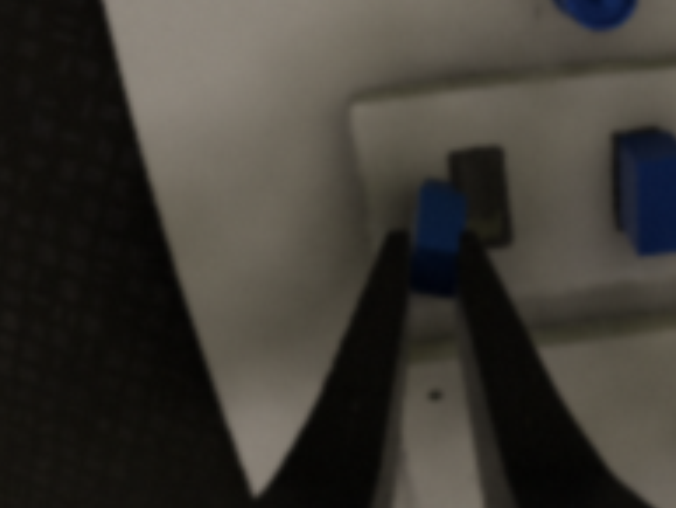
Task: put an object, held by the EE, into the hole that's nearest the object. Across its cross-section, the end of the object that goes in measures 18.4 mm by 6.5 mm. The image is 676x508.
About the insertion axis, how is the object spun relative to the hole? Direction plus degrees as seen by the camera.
CW 19°

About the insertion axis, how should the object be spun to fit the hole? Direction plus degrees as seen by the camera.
CCW 19°

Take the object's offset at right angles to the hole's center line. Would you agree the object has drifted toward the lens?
No

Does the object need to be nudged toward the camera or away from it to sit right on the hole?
Toward it

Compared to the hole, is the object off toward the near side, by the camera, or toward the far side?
Toward the far side, 2 mm.

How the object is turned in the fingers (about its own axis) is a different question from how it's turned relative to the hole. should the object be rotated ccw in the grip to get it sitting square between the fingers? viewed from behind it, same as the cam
yes

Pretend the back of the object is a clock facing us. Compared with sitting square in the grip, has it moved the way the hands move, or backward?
It has moved the way the hands move, 12°.

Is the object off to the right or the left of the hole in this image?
The left
